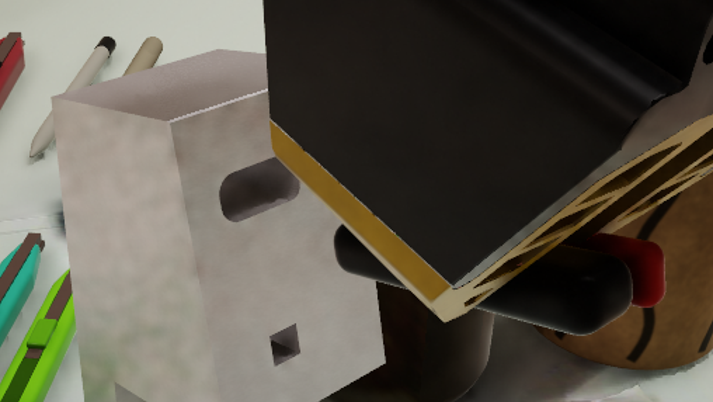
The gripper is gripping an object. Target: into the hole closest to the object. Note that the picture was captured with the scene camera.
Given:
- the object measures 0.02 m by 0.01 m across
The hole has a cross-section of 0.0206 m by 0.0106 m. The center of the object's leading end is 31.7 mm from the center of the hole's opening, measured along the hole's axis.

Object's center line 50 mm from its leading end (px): (604, 285)

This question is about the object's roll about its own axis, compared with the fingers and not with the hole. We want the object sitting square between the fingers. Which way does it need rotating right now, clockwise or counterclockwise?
It needs rotating clockwise, by 2°.

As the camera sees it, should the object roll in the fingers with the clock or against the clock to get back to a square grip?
with the clock
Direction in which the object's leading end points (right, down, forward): [-0.64, -0.12, 0.76]

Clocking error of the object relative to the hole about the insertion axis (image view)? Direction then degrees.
CW 2 deg
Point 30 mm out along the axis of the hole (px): (359, 214)

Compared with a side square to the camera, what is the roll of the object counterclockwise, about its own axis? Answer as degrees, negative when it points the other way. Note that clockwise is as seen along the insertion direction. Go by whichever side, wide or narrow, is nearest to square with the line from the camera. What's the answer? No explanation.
27

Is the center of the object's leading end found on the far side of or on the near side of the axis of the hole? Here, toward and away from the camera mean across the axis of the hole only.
Far side

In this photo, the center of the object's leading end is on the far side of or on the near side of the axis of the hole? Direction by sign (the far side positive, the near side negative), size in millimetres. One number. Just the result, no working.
1.3
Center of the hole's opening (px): (260, 187)

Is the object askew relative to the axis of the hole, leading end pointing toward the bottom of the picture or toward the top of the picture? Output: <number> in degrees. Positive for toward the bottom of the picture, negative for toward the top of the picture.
3

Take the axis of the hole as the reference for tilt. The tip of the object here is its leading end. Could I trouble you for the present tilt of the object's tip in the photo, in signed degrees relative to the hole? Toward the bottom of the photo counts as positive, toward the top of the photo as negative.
+3°
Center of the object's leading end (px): (366, 232)
